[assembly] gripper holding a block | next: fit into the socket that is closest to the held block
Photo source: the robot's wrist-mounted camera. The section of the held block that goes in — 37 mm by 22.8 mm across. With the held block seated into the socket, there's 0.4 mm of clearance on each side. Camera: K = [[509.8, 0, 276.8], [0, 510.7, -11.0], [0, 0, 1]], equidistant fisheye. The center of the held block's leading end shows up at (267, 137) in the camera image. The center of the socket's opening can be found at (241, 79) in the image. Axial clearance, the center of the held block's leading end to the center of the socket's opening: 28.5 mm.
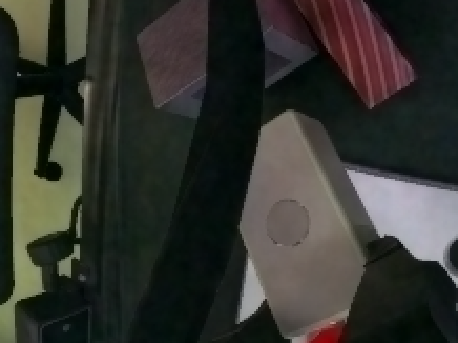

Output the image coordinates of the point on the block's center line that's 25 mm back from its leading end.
(292, 197)
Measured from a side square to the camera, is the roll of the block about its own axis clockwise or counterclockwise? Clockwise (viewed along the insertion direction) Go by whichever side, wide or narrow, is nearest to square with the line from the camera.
counterclockwise
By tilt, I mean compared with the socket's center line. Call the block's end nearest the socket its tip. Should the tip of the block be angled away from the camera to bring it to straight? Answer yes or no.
no
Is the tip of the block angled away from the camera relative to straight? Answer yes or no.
yes
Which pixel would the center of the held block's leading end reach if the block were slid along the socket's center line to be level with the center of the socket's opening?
(241, 73)
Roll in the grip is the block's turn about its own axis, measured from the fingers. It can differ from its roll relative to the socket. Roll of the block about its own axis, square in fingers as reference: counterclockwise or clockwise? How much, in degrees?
1 degree clockwise
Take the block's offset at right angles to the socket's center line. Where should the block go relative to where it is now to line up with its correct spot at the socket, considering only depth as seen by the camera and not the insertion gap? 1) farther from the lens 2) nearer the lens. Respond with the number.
1
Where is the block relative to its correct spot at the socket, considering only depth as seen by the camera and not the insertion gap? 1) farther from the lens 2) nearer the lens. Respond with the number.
2
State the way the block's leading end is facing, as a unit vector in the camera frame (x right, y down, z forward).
[-0.35, -0.70, 0.62]
